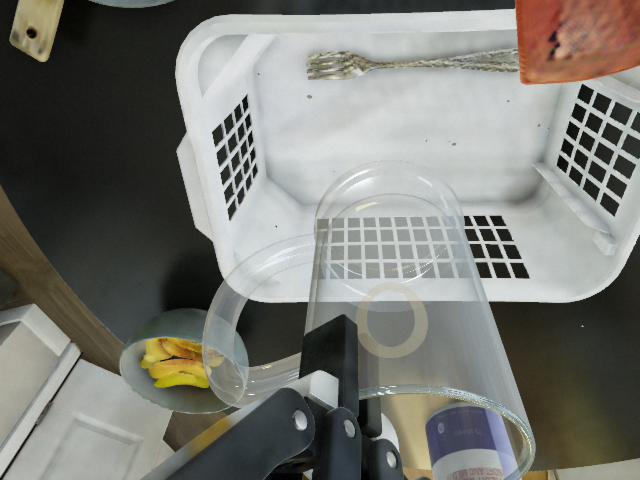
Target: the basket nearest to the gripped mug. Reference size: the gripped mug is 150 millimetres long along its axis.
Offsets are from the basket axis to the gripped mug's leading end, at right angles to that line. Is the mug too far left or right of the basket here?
left
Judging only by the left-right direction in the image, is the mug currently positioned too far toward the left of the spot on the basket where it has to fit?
Yes
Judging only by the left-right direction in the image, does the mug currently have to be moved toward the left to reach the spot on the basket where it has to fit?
No
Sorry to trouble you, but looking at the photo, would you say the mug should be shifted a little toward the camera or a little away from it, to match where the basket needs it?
toward
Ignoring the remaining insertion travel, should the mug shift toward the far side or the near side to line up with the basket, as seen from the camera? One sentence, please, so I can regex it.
It should shift toward the near side.
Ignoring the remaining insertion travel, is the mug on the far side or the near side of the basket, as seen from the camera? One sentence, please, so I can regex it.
It is on the far side.
